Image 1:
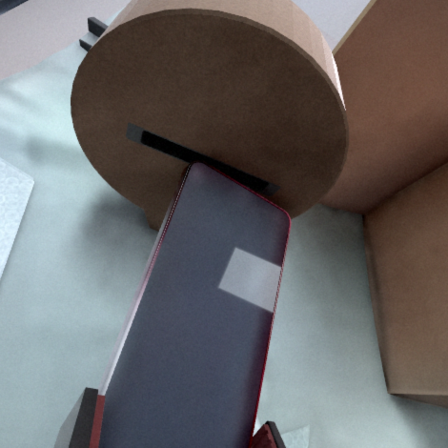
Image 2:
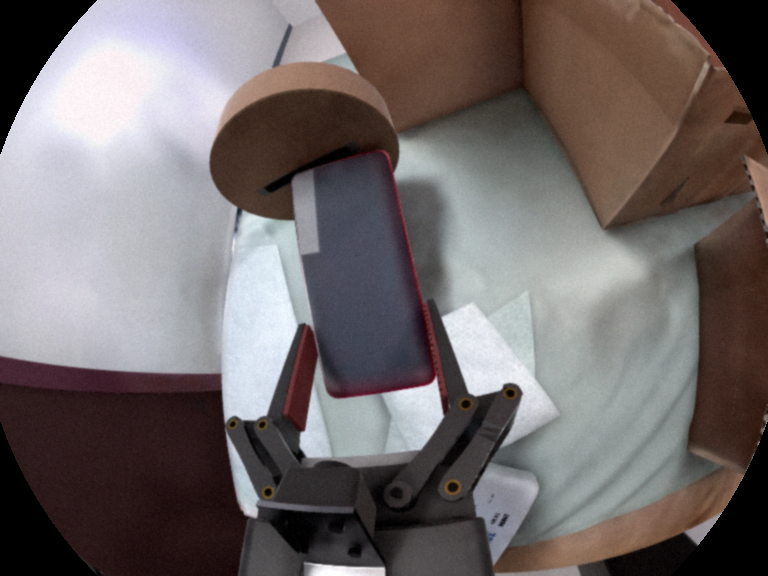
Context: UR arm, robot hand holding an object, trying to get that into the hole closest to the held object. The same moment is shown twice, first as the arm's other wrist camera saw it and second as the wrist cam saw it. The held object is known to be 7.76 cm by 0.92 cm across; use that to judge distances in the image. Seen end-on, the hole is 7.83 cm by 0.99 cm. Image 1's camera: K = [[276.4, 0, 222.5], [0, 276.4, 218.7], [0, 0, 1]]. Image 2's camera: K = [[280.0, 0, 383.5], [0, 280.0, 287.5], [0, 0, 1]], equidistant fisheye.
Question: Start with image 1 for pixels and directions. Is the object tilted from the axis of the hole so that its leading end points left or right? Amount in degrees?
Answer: Right, 7 degrees
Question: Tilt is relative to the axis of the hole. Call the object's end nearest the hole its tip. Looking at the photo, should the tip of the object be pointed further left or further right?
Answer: It should be pointed further left.
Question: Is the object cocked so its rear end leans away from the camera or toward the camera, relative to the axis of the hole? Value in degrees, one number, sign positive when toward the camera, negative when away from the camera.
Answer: -10
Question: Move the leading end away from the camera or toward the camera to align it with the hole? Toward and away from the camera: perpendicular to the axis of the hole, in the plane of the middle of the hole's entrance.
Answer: Toward
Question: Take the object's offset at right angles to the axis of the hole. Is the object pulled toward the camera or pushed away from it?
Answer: pushed
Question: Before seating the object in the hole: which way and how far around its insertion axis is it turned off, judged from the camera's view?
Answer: clockwise 11°
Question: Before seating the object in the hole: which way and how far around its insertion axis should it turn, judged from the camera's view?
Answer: counterclockwise 11°
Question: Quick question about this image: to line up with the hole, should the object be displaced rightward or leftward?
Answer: It should be displaced leftward.
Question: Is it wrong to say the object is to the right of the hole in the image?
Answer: No
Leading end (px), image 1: (243, 189)
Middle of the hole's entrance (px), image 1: (207, 163)
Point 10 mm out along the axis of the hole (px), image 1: (204, 176)
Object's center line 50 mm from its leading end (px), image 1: (222, 266)
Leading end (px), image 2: (337, 163)
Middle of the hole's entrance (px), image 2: (305, 170)
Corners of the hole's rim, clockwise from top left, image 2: (263, 187), (346, 145), (352, 153), (270, 193)
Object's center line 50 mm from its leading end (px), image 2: (348, 222)
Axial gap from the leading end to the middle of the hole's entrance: 3.8 mm
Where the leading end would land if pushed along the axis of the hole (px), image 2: (337, 159)
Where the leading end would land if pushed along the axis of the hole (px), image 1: (244, 184)
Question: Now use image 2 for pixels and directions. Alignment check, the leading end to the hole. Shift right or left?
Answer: Left
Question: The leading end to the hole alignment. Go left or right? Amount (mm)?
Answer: Left, 25.9 mm
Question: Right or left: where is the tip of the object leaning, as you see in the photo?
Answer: left
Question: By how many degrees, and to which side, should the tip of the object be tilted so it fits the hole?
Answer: 2° to the right
